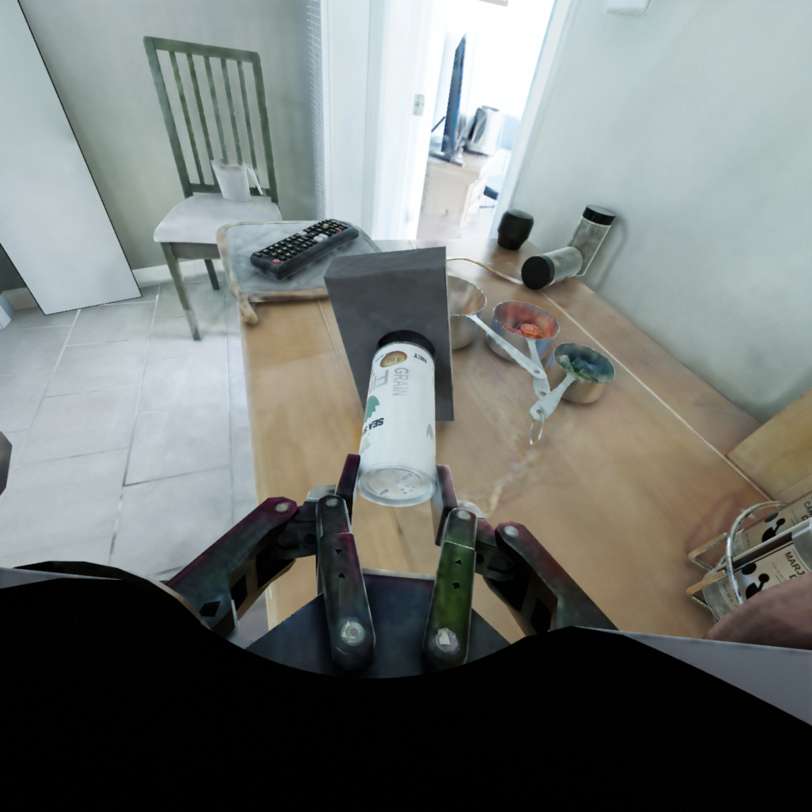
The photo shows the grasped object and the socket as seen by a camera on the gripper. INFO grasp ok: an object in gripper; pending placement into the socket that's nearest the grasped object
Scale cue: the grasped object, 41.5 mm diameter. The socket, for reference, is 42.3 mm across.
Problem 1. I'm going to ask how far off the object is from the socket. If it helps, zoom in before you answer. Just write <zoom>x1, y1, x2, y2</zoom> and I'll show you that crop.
<zoom>300, 270, 530, 500</zoom>
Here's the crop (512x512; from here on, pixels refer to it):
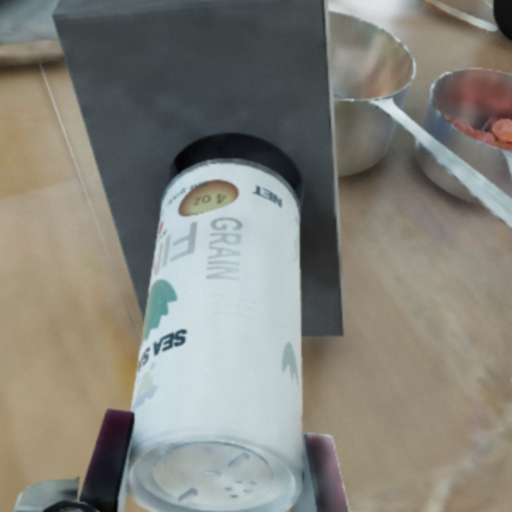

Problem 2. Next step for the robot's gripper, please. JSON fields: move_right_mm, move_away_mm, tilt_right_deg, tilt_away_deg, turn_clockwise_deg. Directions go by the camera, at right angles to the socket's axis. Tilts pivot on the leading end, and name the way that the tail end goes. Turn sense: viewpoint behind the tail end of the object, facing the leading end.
{"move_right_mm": 0.3, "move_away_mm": 0.6, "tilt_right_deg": -3, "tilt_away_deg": -3, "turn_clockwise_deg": 0}

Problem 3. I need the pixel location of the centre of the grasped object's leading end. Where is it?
(230, 212)

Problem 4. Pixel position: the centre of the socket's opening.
(234, 191)

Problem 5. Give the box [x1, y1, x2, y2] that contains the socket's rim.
[166, 133, 303, 244]

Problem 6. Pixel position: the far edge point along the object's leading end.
(222, 261)

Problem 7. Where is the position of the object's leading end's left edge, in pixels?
(160, 204)

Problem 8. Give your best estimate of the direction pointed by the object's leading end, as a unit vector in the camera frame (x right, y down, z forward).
[0.04, -0.74, 0.67]

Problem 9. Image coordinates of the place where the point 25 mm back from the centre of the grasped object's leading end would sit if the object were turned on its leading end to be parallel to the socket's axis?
(221, 269)

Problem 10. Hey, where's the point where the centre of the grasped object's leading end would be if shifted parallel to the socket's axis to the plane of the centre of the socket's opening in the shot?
(233, 190)
